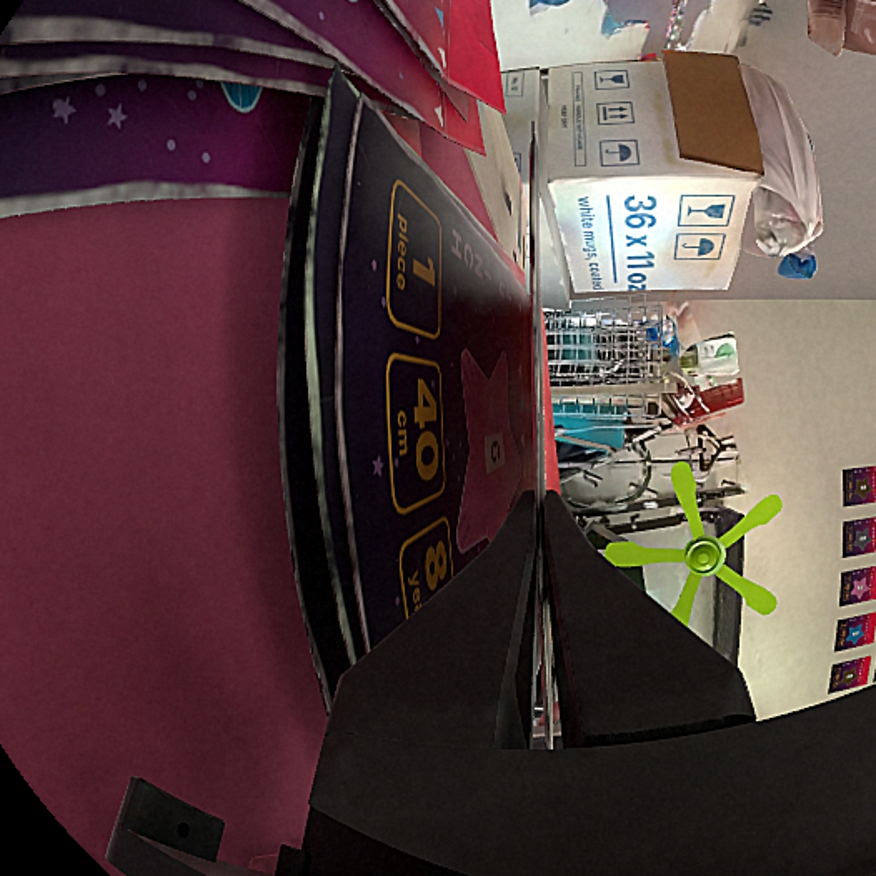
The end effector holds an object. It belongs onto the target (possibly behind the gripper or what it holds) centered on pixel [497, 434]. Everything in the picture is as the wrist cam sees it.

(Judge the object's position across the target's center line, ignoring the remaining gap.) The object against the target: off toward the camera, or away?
away

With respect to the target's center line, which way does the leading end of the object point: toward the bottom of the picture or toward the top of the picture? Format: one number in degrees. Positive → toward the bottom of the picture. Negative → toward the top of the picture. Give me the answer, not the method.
0

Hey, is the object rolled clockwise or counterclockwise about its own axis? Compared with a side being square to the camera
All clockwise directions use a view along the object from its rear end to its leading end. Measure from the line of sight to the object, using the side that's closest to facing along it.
Counterclockwise

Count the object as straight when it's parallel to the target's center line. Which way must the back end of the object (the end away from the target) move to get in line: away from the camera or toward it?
Toward it

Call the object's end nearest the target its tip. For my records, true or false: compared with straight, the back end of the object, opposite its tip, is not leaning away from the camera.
False
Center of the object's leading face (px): (538, 433)
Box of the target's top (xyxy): [374, 94, 543, 790]
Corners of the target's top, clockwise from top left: (374, 94), (534, 298), (543, 543), (414, 790)
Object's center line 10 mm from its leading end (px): (560, 432)
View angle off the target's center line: 76°
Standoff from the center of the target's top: 17.0 mm
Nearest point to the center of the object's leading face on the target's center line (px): (535, 433)
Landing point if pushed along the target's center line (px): (502, 434)
